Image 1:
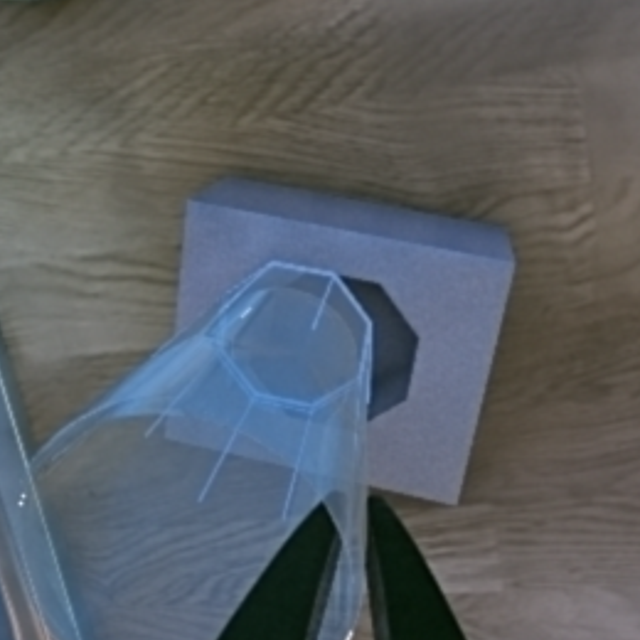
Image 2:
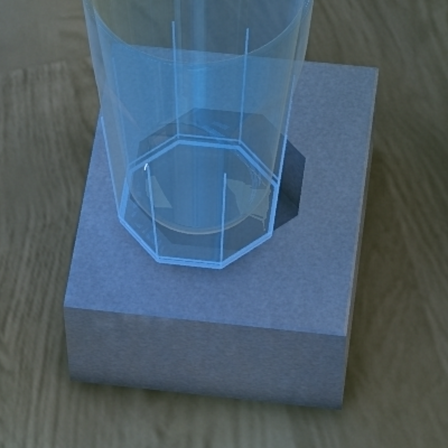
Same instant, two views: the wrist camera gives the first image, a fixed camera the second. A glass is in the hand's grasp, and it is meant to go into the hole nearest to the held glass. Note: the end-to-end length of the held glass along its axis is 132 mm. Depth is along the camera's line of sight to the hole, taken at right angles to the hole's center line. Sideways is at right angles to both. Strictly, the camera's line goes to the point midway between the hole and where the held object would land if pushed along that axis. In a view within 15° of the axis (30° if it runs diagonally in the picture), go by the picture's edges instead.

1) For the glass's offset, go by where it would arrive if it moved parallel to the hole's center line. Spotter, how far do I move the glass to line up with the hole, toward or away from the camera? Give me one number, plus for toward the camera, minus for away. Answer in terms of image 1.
-1 mm
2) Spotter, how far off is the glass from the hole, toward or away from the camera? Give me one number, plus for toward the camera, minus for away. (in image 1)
+1 mm
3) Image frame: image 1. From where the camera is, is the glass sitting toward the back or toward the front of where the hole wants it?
front
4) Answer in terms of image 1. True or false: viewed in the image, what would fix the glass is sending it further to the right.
True
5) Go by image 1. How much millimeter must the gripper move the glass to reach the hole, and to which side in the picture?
16 mm to the right
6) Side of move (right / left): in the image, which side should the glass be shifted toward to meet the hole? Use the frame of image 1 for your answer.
Right
